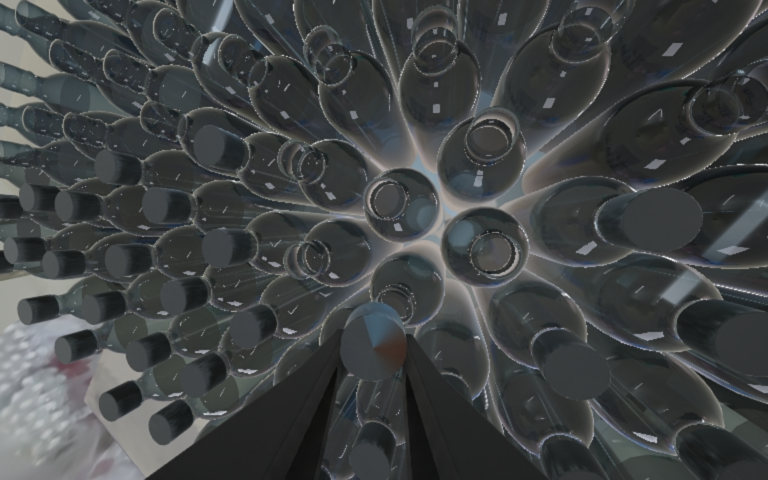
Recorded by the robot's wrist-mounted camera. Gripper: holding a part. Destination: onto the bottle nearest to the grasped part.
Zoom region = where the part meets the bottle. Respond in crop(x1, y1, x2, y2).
crop(320, 240, 460, 380)
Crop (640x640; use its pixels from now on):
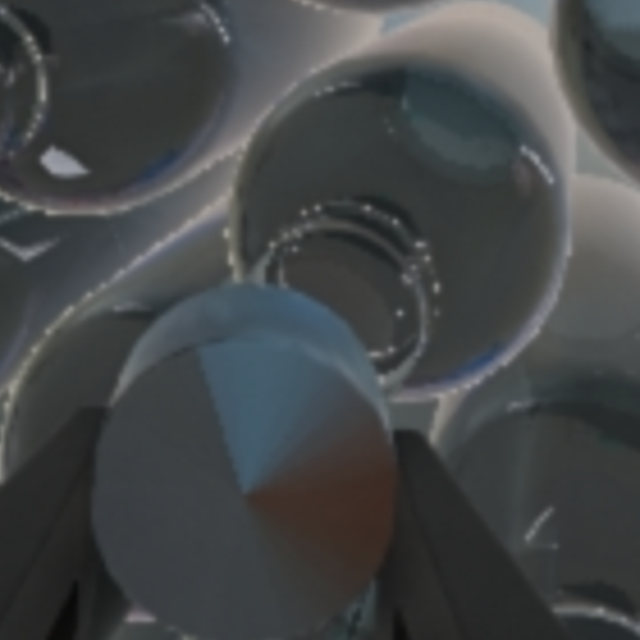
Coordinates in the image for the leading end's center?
[249, 416]
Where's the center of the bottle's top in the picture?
[319, 335]
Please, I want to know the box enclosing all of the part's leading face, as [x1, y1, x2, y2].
[116, 284, 382, 548]
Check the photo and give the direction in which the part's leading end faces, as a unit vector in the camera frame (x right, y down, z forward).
[-0.01, -0.02, 1.00]
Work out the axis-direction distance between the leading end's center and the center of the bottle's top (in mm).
29.9 mm
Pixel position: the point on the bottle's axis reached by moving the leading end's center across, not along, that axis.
[251, 439]
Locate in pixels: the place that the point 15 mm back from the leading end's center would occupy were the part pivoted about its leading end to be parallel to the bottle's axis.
[199, 488]
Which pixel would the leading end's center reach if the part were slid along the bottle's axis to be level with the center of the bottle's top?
[318, 317]
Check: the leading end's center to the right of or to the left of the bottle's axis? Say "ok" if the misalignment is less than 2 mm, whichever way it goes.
ok
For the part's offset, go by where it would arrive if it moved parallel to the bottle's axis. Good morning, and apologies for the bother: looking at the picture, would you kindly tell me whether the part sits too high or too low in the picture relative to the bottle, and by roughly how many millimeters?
Too high, by 2.4 mm
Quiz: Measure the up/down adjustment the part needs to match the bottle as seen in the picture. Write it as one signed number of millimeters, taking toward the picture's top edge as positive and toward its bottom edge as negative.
-2.4 mm
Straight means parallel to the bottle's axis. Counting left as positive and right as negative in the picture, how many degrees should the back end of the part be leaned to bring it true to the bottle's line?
16°
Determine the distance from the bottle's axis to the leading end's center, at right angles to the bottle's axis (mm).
2.4 mm
